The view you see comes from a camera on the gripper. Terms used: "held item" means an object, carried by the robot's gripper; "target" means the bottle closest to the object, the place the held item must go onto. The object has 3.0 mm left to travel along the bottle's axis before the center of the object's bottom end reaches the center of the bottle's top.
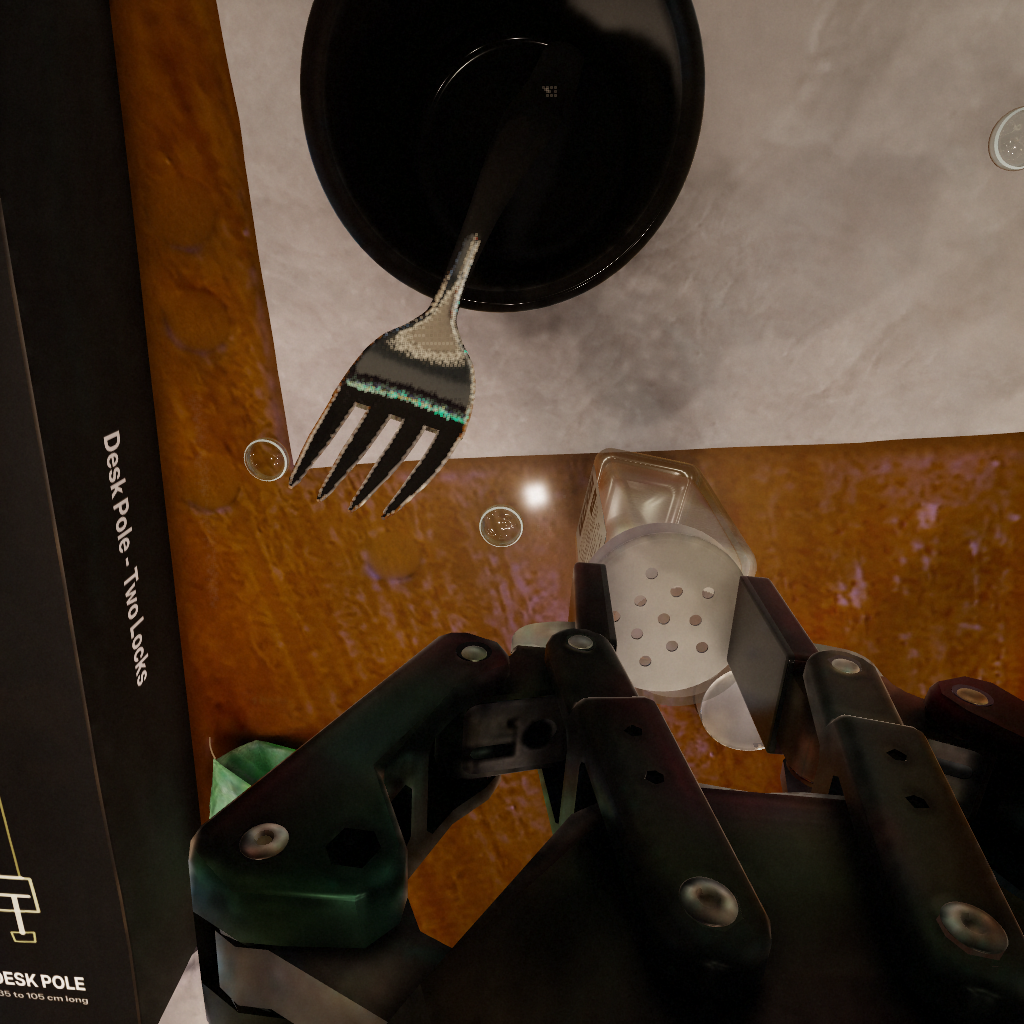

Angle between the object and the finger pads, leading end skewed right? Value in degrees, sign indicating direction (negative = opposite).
0

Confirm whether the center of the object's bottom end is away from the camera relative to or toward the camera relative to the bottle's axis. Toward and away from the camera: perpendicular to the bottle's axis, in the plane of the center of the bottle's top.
toward

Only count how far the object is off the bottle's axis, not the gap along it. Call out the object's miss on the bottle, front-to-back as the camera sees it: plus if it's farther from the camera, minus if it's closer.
-15.1 mm

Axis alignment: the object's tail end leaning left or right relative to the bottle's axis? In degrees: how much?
right, 2 deg

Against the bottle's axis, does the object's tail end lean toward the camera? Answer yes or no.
yes

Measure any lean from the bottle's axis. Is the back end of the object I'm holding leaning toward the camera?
Yes.
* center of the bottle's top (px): [679, 644]
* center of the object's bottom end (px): [659, 601]
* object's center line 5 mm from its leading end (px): [662, 609]
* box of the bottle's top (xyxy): [604, 577, 754, 706]
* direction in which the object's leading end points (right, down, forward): [0.05, -0.27, 0.96]
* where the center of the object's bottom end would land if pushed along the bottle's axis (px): [657, 595]
